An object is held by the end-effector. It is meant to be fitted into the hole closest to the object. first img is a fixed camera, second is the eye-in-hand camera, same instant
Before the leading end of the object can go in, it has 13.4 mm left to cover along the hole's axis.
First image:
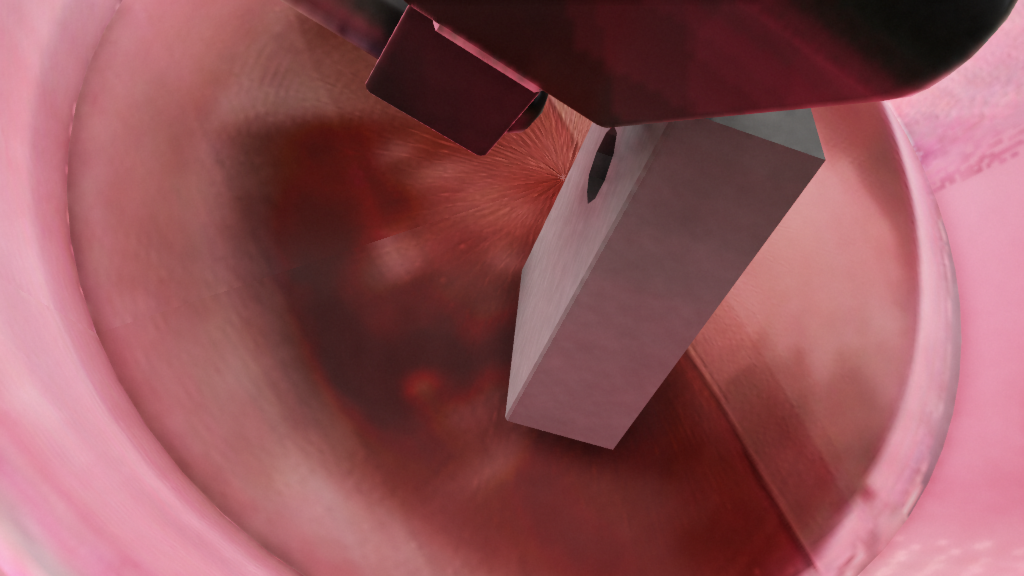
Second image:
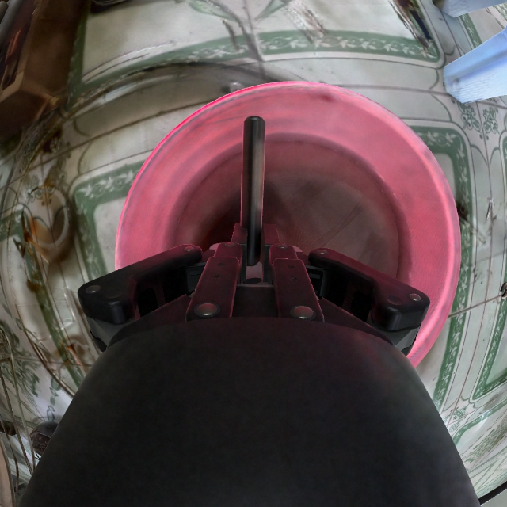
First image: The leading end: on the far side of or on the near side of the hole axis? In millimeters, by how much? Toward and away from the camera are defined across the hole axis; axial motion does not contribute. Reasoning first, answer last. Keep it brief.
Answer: The first image: leading end at [542, 112], hole at [600, 164]
The second image: leading end at [249, 265], hole at [252, 280]
Let g be the gap along the axis, d the offset away from the first image's camera, and s the offset downward in the first image
s ≈ -5.3 mm
In the first image it looks 11.8 mm out along the axis: 0.98 g + 0.21 d = 11.8
In the second image it looks -0.3 mm across the axis (right is positive): 0.69 d - 0.73 s = -0.3
Solving: g = 13.3 mm, d = -6.0 mm
=> near side, 6.0 mm
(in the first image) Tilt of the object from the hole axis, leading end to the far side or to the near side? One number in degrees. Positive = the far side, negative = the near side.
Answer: 3
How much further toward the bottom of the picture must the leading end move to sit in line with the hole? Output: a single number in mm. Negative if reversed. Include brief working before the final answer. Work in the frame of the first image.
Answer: Leading end at [542, 112], hole at [600, 164]
Gap along the axis ≈ 13.4 mm
Pushed straight in, it lands at [618, 137]
Its miss has a component of 31.4 px toward the top of the picture
Scale that way ≈ 5.96 px/mm
Offset = 31.4 / 5.96 = 5.3 mm
=> 5.3
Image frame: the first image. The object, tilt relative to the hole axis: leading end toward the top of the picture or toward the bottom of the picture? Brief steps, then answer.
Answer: Leading end at [542, 112]
30 mm back along its center line: [380, 11]
If it were straight, that would be at [364, 52]
The difference has a component of 43.0 px toward the top of the picture
At about 6.53 px/mm, that's 43.0 / 6.53 = 6.6 mm
Its rear end leans asin(6.6 / 30) = 13° that way, so its leading end points toward the bottom of the picture
=> down
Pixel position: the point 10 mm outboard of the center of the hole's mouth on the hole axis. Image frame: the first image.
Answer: [546, 147]
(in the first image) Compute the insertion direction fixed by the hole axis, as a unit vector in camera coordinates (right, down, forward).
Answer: [0.94, 0.28, 0.16]
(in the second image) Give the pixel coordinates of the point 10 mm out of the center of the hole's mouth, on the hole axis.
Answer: [250, 267]
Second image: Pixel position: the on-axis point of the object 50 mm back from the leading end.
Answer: [252, 188]
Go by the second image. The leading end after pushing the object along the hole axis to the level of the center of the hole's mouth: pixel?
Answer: [252, 284]
